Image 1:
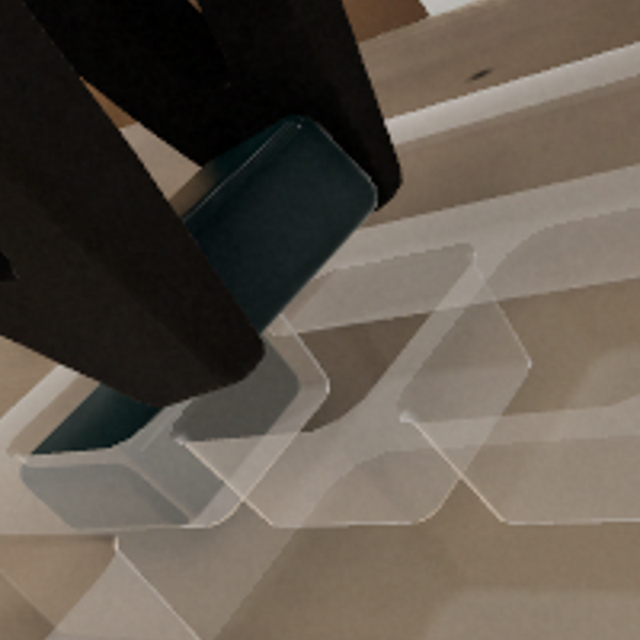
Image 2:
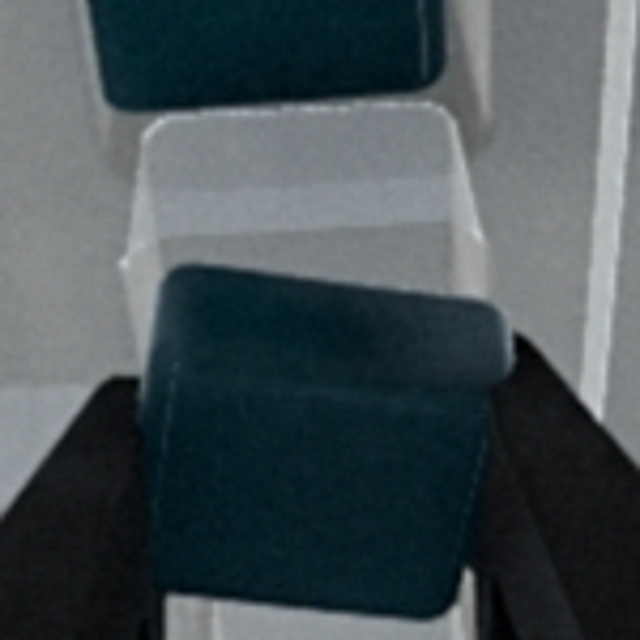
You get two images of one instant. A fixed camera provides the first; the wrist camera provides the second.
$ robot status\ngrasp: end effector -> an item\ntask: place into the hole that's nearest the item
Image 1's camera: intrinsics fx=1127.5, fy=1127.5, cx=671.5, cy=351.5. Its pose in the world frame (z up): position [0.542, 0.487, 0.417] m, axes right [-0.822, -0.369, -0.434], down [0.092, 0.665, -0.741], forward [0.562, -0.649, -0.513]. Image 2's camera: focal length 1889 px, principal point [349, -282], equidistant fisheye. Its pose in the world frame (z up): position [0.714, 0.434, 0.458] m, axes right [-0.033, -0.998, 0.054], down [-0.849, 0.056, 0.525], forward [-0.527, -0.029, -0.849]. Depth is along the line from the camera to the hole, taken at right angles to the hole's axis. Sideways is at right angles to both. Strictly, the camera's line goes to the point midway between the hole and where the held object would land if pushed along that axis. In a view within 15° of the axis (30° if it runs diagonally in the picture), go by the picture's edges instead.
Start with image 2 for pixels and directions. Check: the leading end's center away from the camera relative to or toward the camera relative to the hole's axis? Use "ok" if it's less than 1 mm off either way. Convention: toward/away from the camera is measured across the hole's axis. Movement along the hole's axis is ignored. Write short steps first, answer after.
Image 2: leading end at [313, 393], hole at [311, 355]
Image 1: leading end at [265, 297], hole at [323, 340]
Let g be the gap along the axis, d the offset away from image 2's camera, and s the offset to the right in image 2
s ≈ 0.0 mm
In image 2 it looks 2.3 mm out along the axis: 0.78 g + 0.63 d = 2.3
In image 1 it looks 5.6 mm out along the axis: 0.93 g - 0.3 d + 0.19 s = 5.6
Solving: g = 5.1 mm, d = -2.7 mm
Answer: toward
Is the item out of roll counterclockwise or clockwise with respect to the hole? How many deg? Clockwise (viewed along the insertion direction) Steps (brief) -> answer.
Across its leading end, its midline runs from [146, 371] to [478, 411]
Matched to the hole, that would run from [146, 394] to [481, 387]
So it's rolled about 11° clockwise
Answer: 11 degrees clockwise
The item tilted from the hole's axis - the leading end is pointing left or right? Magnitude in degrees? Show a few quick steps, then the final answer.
Leading end at [313, 393]
10 mm back along its center line: [310, 510]
If it were straight, that would be at [320, 528]
The difference has a component of 9.3 px left
At about 17.78 px/mm, that's 9.3 / 17.78 = 0.5 mm
Its back end leans asin(0.5 / 10) = 3° that way, so its leading end points right
Answer: 3 degrees right
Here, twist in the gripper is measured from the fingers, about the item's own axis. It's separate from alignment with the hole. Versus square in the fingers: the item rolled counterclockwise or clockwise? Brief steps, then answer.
Across its leading end, its midline runs from [146, 371] to [478, 411]
Square in the fingers, that would run from [145, 390] to [481, 391]
So it's rolled about 9° clockwise
Answer: clockwise
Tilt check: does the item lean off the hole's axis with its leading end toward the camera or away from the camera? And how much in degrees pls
10 degrees away
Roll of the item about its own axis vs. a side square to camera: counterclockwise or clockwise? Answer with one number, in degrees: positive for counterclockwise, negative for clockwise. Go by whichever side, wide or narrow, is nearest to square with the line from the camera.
-7
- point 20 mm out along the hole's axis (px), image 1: [165, 141]
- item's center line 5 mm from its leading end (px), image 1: [219, 254]
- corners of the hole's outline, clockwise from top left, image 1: [311, 276], [487, 240], [339, 427], [157, 442]
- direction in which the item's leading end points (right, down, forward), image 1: [0.59, 0.68, 0.44]
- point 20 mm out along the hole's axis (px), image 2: [326, 623]
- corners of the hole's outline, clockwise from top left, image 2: [114, 242], [491, 221], [484, 449], [154, 468]
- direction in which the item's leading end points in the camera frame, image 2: [0.00, -0.37, 0.93]
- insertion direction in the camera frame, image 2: [-0.05, -0.53, 0.85]
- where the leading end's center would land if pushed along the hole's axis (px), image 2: [309, 328]
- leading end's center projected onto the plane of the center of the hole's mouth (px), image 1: [302, 343]
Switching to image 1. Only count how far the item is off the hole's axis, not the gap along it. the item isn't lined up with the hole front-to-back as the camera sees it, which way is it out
back, away from the camera
